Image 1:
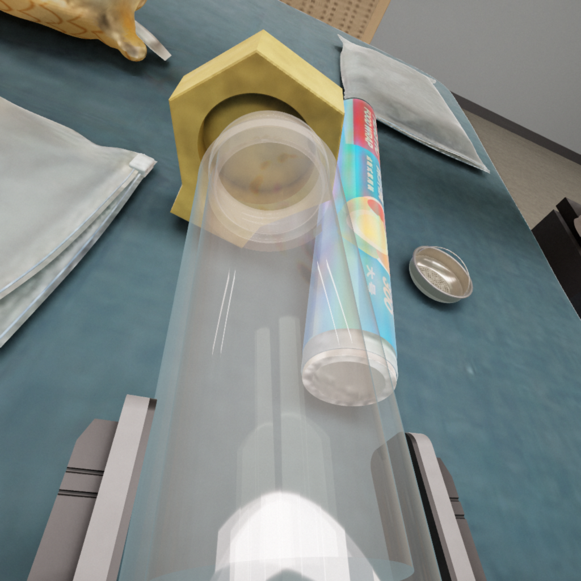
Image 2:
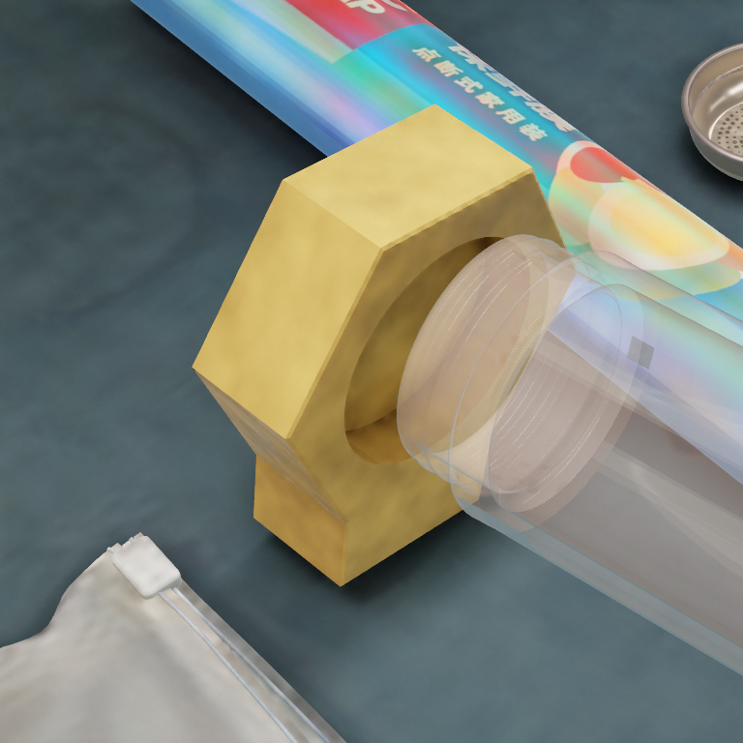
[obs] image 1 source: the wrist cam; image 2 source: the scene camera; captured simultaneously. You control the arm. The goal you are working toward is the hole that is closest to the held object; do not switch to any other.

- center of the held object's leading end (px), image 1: [269, 166]
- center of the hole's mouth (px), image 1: [256, 154]
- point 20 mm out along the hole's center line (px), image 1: [252, 175]
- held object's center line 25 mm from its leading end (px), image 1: [269, 194]
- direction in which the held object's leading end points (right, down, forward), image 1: [-0.05, -0.73, 0.68]
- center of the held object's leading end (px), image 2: [476, 348]
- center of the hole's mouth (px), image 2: [439, 352]
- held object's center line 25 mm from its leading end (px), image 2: [562, 396]
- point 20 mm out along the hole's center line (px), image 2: [502, 397]
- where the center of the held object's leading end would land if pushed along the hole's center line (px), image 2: [462, 339]
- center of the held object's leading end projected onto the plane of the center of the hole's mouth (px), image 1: [269, 162]
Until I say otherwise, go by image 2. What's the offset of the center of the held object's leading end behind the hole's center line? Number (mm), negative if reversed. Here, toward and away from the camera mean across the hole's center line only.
5.4
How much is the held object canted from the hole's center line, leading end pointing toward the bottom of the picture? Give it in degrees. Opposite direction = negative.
5.6
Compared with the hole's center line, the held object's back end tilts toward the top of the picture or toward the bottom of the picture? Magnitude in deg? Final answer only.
5.6° up
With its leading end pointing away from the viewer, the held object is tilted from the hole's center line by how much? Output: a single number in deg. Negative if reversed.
-1.2
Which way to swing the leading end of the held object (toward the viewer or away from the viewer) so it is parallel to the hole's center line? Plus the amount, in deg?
1.2° away
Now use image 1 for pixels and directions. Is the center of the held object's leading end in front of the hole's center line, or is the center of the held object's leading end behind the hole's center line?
behind
